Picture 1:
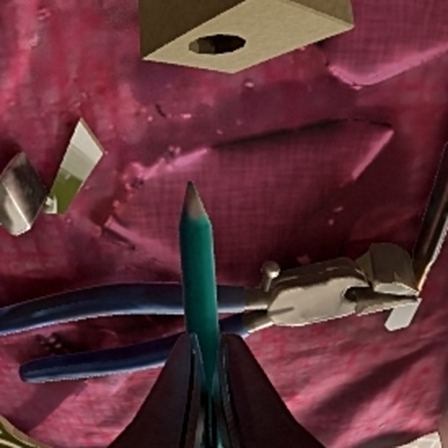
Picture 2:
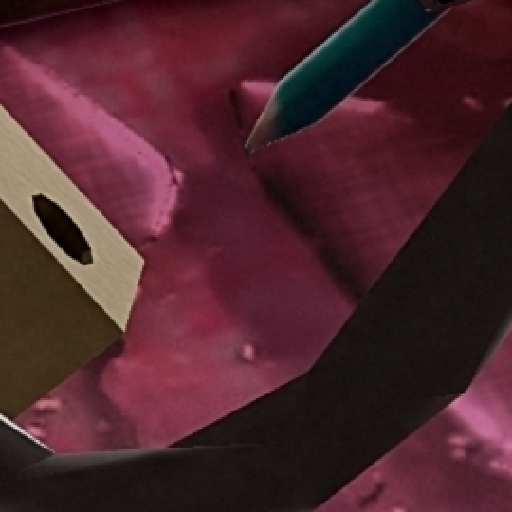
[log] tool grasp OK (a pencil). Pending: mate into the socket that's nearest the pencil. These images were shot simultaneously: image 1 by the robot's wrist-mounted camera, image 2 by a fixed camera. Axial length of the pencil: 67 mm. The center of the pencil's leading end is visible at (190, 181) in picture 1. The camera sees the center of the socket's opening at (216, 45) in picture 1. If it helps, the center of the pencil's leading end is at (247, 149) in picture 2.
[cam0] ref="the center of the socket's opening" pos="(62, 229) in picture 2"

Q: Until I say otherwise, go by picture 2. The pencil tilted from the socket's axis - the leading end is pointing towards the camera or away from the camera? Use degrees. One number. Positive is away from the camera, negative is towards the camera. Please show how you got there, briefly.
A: Leading end at (247, 149)
20 mm back along its center line: (360, 51)
If it were straight, that would be at (366, 55)
The difference has a component of 1.7 px towards the camera
At about 1.53 px/mm, that's 1.7 / 1.53 = 1.1 mm
Its back end leans asin(1.1 / 20) = 3° that way, so its leading end points away from the camera
Answer: 3
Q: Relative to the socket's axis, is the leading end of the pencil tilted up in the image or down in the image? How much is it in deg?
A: 2 degrees down
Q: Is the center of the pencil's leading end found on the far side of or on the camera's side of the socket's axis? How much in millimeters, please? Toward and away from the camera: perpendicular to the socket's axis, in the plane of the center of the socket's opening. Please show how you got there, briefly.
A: Picture 2: leading end at (247, 149), socket at (62, 229)
Picture 1: leading end at (190, 181), socket at (216, 45)
Let g be the gap along the axis, d the offset away from picture 2's camera, and s the offset downward in picture 2
s ≈ 7.0 mm
In picture 2 it looks 25.4 mm out along the axis: 0.94 g + 0.33 d = 25.4
In picture 1 it looks -7.6 mm across the axis (right is positive): 0.61 d - 0.79 s = -7.6
Solving: g = 28.2 mm, d = -3.4 mm
Answer: 3.4 mm to the camera's side
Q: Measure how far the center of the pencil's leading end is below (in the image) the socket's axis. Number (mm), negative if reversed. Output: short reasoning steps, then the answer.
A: Leading end at (247, 149), socket at (62, 229)
Gap along the axis ≈ 28.2 mm
Pushed straight in, it lands at (88, 274)
Its miss has a component of 51.4 px down in the image
Scale that way ≈ 7.39 px/mm
Offset = 51.4 / 7.39 = 7.0 mm
Answer: 7.0
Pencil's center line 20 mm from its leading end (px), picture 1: (196, 279)
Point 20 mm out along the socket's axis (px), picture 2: (172, 141)
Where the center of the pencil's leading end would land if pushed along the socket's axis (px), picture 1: (181, 50)
